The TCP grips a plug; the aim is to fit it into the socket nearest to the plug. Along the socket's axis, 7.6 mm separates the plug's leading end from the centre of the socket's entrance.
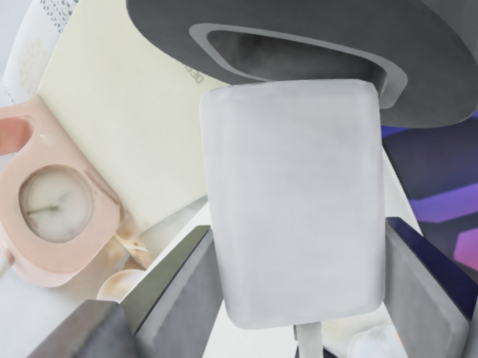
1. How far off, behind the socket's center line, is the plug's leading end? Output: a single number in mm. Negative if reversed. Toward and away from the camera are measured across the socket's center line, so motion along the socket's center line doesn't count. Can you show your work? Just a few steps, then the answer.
Leading end at (286, 90), socket at (297, 67)
Gap along the axis ≈ 7.6 mm
Pushed straight in, it lands at (295, 62)
Its miss has a component of 4.3 px toward the viewer
Scale that way ≈ 1.35 px/mm
Offset = 4.3 / 1.35 = 3.2 mm
Final answer: -3.2
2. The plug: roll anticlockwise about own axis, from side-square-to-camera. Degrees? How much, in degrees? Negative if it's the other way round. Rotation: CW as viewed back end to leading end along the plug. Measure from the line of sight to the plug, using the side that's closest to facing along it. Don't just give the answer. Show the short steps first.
Across its leading end, its midline runs from (205, 98) to (362, 87)
Square to the camera, that would run from (207, 99) to (365, 86)
So it's rolled about 6° clockwise
Final answer: -6
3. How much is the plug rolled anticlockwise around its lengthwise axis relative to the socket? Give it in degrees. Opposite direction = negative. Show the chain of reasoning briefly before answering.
Across its leading end, its midline runs from (205, 98) to (362, 87)
Matched to the socket, that would run from (211, 101) to (367, 83)
So it's rolled about 15° clockwise
Final answer: -15
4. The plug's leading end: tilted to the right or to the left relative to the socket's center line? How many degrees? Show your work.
Leading end at (286, 90)
50 mm back along its center line: (302, 288)
If it were straight, that would be at (229, 286)
The difference has a component of 72.2 px to the right
At about 3.9 px/mm, that's 72.2 / 3.9 = 18.5 mm
Its back end leans asin(18.5 / 50) = 22° that way, so its leading end points to the left
Final answer: Left, 22 deg
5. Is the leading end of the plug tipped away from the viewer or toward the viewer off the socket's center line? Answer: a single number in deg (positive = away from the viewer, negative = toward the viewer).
-3
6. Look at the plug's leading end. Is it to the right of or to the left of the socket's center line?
Left
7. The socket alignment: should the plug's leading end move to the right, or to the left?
Right
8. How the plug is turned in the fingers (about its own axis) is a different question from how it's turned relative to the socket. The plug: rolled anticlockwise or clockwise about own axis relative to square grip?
Clockwise
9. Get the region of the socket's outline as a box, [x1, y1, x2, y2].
[195, 27, 394, 107]
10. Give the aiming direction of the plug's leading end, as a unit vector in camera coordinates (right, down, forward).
[-0.08, -0.97, -0.24]
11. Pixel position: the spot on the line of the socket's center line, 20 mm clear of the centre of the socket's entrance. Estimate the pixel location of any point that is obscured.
(274, 141)
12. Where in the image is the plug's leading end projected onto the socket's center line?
(288, 94)
